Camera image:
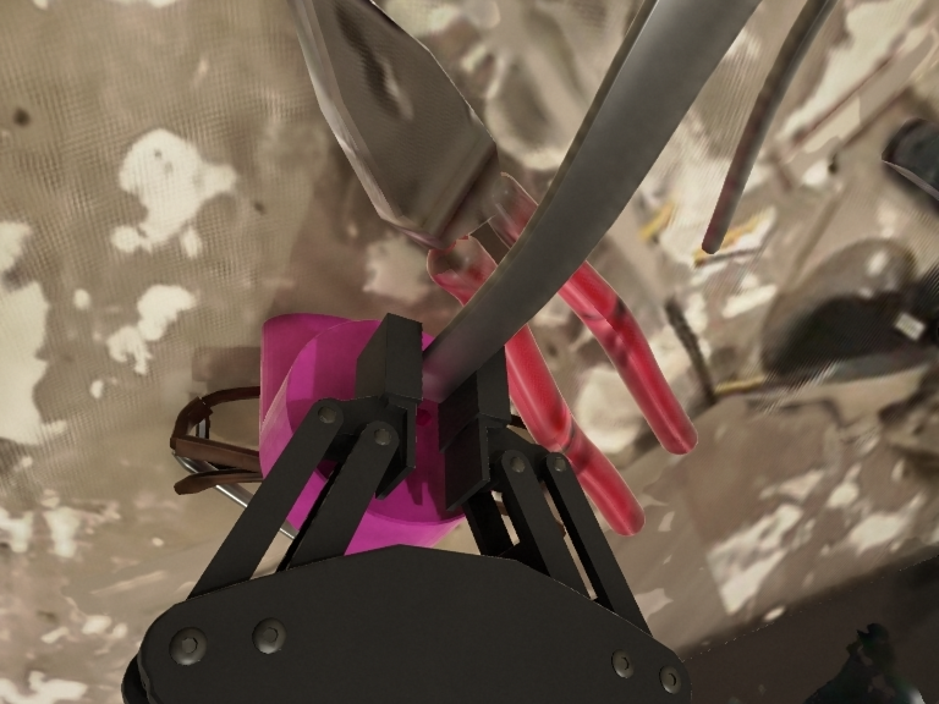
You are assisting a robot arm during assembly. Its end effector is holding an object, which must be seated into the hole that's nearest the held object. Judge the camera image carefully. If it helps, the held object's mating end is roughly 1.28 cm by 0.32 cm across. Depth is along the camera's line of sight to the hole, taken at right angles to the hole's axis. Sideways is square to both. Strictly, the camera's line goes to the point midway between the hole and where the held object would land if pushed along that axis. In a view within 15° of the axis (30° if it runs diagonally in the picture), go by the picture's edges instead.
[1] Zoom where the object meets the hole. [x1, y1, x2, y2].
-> [280, 220, 510, 450]
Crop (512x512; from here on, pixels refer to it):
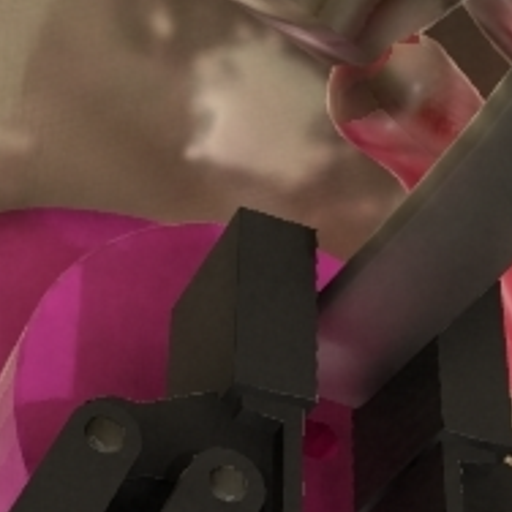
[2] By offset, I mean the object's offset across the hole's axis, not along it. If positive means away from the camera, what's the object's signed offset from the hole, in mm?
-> -3 mm
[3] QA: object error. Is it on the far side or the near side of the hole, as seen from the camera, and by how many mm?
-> Near side, 3 mm
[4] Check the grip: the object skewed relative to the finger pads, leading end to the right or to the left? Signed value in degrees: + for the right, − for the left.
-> 4
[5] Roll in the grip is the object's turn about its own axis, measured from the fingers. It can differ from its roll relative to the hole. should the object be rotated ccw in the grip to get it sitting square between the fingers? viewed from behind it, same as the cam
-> yes
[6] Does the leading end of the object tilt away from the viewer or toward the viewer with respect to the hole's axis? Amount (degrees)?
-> 7° away
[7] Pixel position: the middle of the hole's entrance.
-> x=277, y=428
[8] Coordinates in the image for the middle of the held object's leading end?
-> x=312, y=383
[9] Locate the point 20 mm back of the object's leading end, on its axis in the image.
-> x=391, y=282
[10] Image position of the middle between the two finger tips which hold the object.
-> x=333, y=280
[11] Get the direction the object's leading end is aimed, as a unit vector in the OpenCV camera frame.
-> [-0.42, 0.50, 0.76]
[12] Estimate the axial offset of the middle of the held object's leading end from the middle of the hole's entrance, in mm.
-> 12
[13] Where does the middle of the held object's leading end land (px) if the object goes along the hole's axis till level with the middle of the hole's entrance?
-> x=262, y=446
